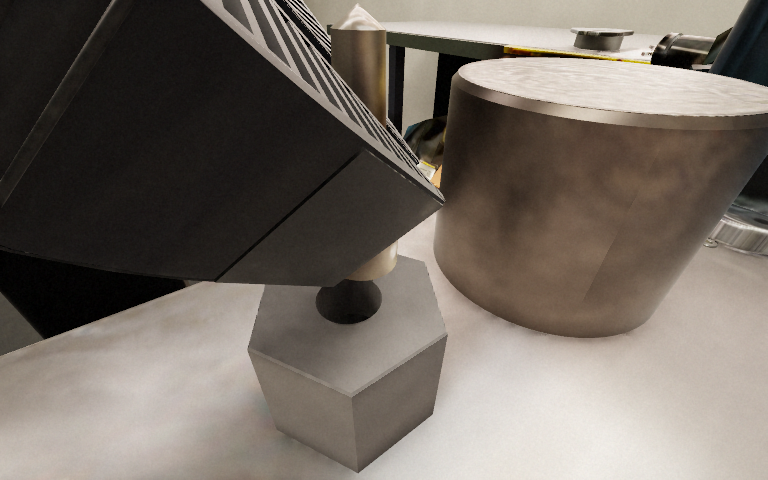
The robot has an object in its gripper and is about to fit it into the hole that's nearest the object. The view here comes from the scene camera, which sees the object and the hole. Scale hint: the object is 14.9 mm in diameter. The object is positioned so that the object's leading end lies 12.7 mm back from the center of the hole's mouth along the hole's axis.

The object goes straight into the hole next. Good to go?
Not yet. Shift the object 3.5 mm left and 0.6 mm away from the camera. Then push it straight in.

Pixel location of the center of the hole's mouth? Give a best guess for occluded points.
(349, 298)

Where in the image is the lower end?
(362, 257)

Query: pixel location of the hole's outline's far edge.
(348, 276)

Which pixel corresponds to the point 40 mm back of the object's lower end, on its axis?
(358, 42)

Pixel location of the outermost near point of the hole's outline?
(349, 324)

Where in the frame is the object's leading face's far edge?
(360, 237)

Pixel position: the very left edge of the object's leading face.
(326, 259)

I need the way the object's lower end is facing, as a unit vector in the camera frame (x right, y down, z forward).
[-0.02, 0.82, 0.57]

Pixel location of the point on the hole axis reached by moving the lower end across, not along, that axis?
(346, 256)

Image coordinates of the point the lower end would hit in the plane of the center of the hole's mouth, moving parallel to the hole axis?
(363, 299)

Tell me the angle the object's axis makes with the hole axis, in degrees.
1°
